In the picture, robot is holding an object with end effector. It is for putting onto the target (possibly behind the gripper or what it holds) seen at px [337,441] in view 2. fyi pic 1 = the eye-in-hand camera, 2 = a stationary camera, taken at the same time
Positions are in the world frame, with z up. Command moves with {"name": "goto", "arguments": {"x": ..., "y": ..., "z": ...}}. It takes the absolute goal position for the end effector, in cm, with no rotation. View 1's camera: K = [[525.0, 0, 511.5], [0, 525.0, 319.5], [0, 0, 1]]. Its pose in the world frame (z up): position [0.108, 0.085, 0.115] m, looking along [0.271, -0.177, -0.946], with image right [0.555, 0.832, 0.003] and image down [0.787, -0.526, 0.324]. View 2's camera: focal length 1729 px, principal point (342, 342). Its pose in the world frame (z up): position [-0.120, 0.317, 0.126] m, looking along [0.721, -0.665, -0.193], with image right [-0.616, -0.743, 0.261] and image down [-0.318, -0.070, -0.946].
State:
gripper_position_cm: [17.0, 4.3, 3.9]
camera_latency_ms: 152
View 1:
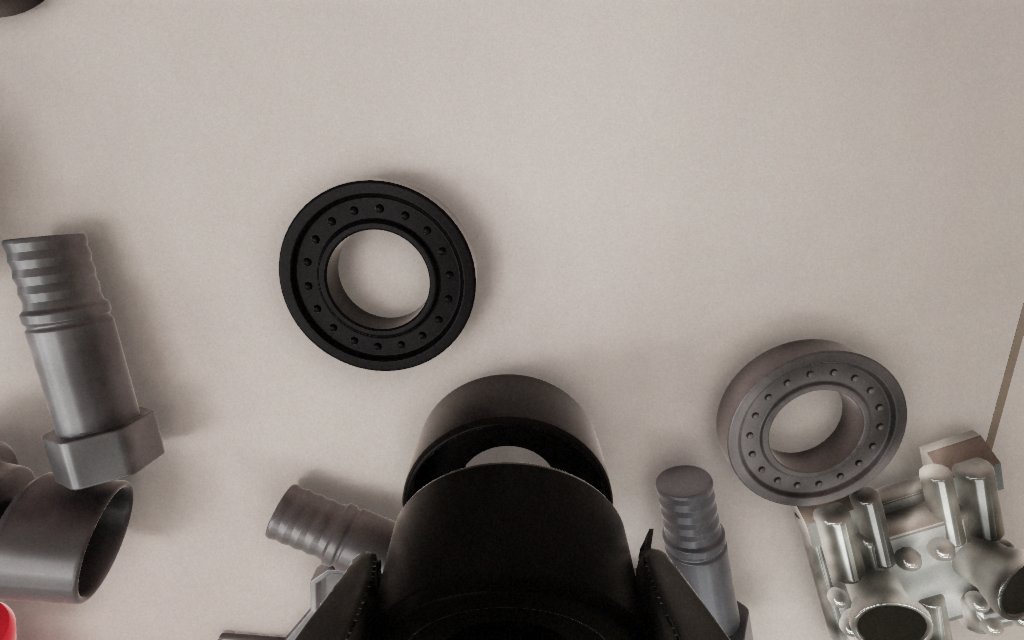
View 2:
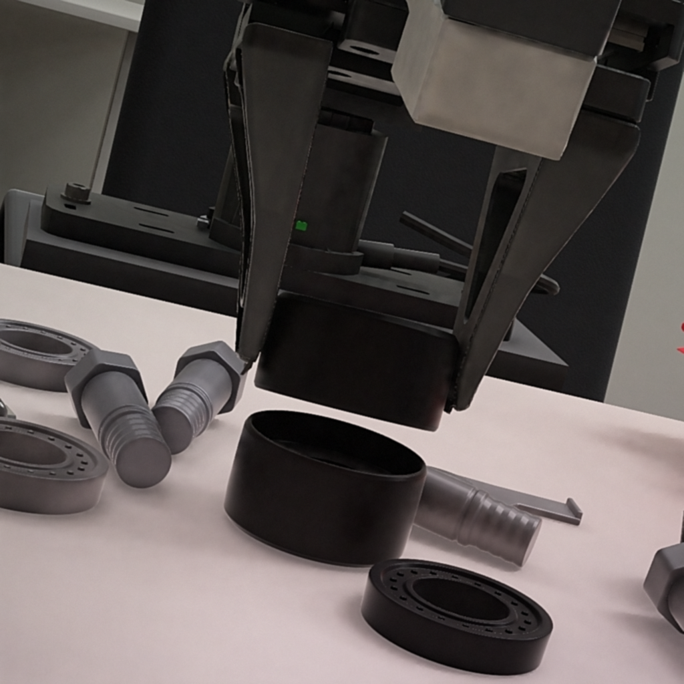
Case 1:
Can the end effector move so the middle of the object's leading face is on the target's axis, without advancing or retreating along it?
{"name": "goto", "arguments": {"x": 17.0, "y": 4.3, "z": 3.9}}
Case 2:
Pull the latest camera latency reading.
152 ms
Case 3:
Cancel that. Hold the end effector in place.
{"name": "goto", "arguments": {"x": 17.0, "y": 4.3, "z": 3.9}}
